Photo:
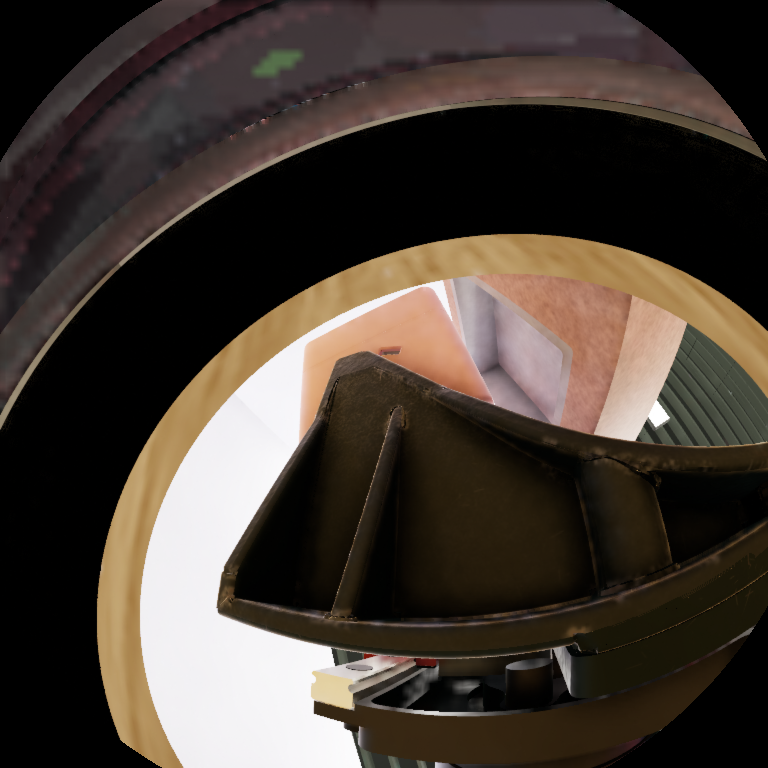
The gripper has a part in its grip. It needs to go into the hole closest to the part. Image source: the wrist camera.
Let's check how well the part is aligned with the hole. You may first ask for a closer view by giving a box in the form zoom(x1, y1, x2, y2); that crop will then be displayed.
zoom(350, 220, 670, 540)
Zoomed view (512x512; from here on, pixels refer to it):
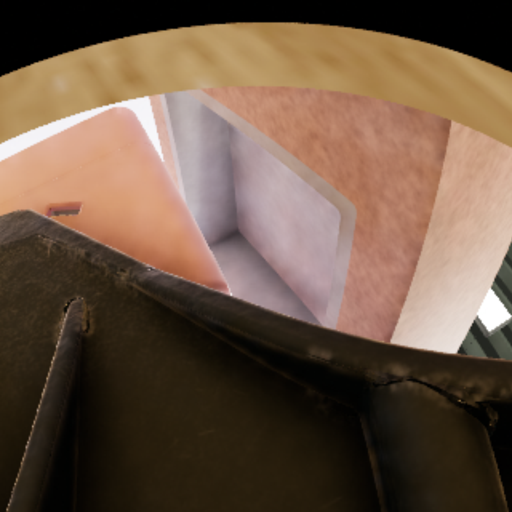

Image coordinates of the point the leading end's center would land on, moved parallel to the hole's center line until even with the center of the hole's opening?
(240, 237)

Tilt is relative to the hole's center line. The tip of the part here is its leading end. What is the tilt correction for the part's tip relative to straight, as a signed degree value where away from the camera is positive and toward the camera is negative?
+12.1°

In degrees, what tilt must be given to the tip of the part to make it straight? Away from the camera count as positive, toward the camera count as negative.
+12.1°

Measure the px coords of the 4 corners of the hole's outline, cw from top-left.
(159, 74), (340, 211), (306, 401), (194, 252)

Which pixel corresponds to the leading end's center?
(201, 257)

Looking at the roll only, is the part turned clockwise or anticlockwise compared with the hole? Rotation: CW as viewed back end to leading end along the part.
clockwise

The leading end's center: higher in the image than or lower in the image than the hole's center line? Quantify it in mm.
higher, 0.6 mm

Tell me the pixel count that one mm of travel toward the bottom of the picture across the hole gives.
4.2

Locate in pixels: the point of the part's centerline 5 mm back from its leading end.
(181, 265)

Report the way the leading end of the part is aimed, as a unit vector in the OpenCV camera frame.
[0.89, -0.39, -0.21]

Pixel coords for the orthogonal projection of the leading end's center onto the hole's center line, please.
(202, 259)

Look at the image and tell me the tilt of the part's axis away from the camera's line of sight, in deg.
86.4°

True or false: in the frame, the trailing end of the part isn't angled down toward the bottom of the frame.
True

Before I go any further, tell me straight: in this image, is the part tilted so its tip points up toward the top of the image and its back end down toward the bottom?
No

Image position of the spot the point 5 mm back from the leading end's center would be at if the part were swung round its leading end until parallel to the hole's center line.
(182, 266)

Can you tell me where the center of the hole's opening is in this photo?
(242, 239)

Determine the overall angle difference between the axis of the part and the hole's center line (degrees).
12.5°
